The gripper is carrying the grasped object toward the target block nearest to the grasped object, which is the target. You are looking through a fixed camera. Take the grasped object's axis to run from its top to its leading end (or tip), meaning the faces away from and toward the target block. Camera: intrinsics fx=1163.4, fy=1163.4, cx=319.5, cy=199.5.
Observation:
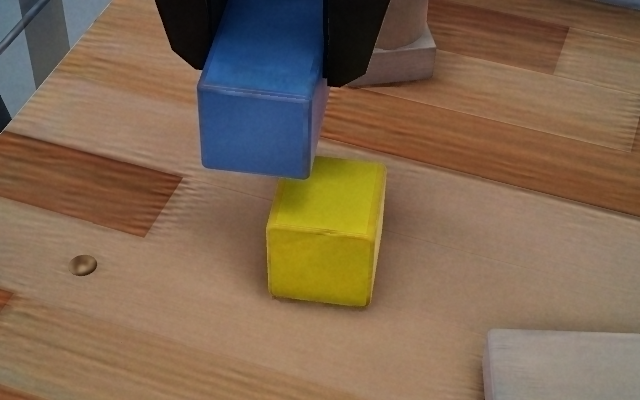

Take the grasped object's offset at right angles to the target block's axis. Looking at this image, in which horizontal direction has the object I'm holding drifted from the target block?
To the left.
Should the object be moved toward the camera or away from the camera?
toward the camera
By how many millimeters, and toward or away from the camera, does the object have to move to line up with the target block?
23.4 mm toward the camera.
